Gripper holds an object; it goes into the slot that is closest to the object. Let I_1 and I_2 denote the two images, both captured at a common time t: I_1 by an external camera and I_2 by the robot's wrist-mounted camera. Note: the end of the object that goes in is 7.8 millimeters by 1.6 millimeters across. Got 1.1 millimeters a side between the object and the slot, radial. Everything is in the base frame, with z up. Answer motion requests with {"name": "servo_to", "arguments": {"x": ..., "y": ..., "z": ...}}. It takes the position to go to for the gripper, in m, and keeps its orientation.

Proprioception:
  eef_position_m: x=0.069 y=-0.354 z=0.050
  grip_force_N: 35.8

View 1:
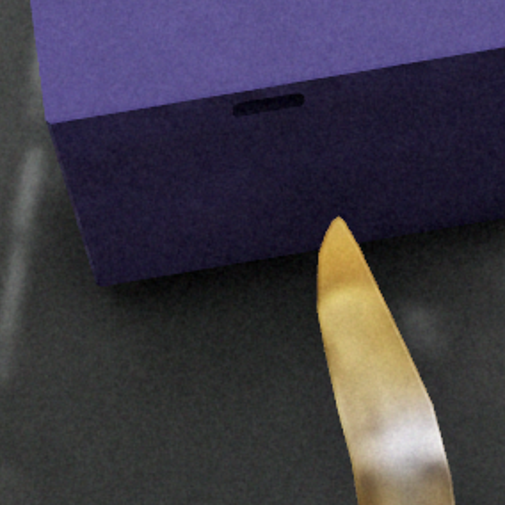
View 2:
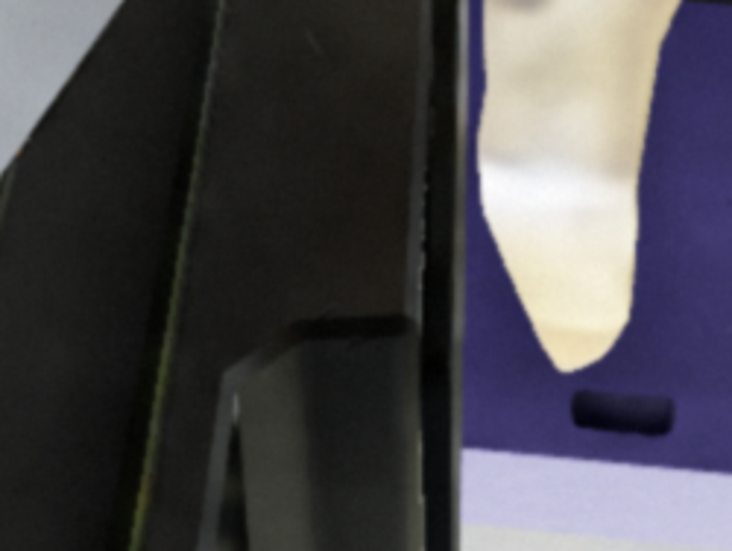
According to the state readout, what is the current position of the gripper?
x=0.069 y=-0.354 z=0.050
